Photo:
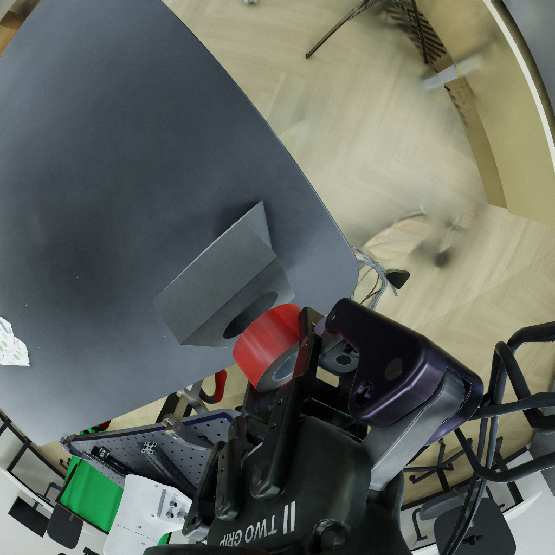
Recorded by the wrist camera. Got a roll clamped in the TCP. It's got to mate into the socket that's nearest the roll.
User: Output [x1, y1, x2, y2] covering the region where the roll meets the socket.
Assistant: [150, 190, 360, 400]
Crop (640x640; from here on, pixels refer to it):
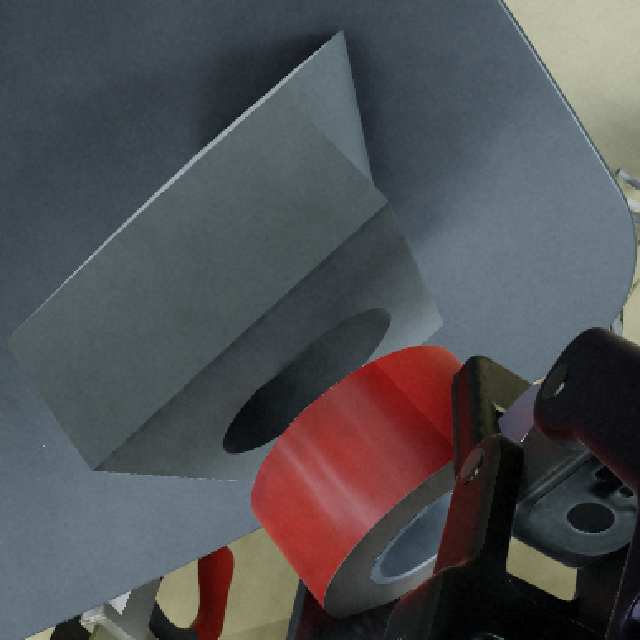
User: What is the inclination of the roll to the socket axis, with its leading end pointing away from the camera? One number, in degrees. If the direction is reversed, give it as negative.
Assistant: 15
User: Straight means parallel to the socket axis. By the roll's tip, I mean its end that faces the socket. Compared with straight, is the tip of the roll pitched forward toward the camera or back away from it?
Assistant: The tip is pitched back away from the camera.
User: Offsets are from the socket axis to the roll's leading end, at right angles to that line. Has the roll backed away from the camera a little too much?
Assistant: No
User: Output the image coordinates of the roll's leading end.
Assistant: (359, 441)
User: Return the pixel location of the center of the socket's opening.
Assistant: (309, 383)
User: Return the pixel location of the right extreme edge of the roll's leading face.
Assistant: (456, 359)
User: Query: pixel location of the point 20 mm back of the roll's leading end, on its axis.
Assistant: (421, 513)
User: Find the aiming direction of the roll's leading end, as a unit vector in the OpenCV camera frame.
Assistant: [-0.60, -0.59, 0.53]
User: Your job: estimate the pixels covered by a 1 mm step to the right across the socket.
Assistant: 4.1
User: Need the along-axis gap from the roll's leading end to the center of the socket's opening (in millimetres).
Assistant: 24.5 mm
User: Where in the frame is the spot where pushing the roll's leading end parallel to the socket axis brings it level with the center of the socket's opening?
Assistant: (283, 353)
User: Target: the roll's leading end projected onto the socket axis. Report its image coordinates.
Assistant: (374, 458)
